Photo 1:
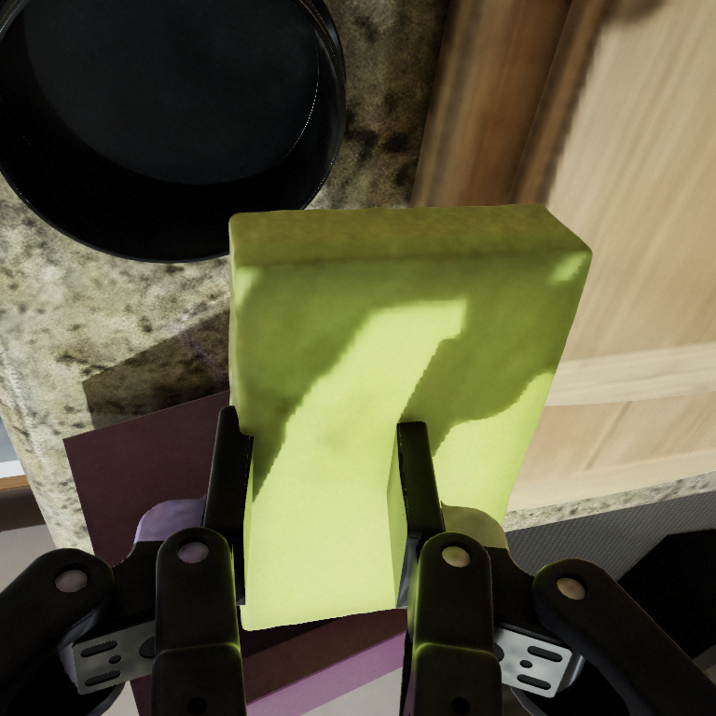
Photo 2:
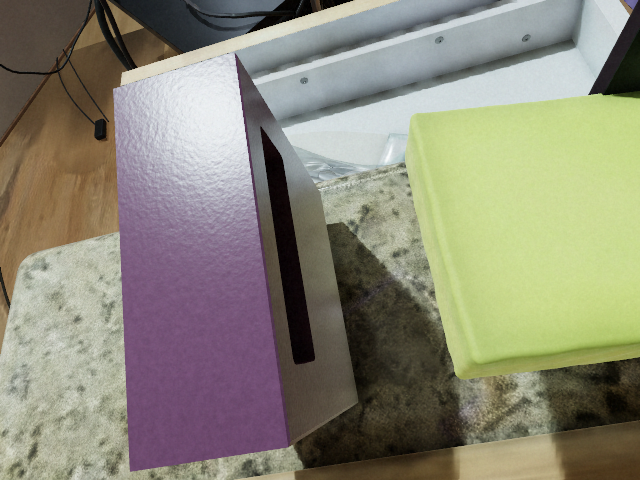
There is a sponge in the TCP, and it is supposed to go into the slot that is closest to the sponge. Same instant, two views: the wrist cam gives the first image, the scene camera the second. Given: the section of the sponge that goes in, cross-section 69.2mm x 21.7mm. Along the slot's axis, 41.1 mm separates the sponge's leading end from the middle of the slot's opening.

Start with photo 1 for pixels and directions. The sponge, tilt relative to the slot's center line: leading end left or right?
right

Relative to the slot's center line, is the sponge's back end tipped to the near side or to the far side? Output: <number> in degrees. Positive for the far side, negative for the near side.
+10

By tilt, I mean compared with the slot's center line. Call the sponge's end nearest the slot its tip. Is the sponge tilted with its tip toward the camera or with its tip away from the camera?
It's tilted 10° with its tip toward the camera.

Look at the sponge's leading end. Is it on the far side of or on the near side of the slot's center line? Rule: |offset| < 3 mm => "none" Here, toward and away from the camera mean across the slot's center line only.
near side

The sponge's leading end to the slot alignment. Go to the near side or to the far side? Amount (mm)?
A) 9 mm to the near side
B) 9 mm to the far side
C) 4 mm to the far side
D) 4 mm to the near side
B

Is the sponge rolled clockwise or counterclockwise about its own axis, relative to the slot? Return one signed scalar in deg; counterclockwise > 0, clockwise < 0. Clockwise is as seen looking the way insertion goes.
-13

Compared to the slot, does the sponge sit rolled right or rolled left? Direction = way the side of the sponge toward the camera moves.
left

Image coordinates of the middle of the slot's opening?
[285, 598]

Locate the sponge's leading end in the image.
[359, 583]

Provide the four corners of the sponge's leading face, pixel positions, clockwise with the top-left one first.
[236, 572], [456, 537], [480, 596], [245, 638]

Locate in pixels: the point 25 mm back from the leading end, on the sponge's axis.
[367, 528]

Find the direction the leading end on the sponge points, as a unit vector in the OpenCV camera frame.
[-0.09, 0.78, 0.62]

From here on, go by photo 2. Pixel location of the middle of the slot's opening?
[287, 244]

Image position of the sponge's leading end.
[427, 239]

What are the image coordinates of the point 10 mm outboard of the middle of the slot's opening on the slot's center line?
[317, 237]

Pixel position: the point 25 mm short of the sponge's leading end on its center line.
[525, 228]

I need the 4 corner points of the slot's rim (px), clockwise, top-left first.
[258, 121], [283, 157], [316, 363], [293, 364]

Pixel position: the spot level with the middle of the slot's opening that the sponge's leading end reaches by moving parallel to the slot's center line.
[274, 273]

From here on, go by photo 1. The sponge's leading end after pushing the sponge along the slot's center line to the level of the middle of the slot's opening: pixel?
[345, 636]
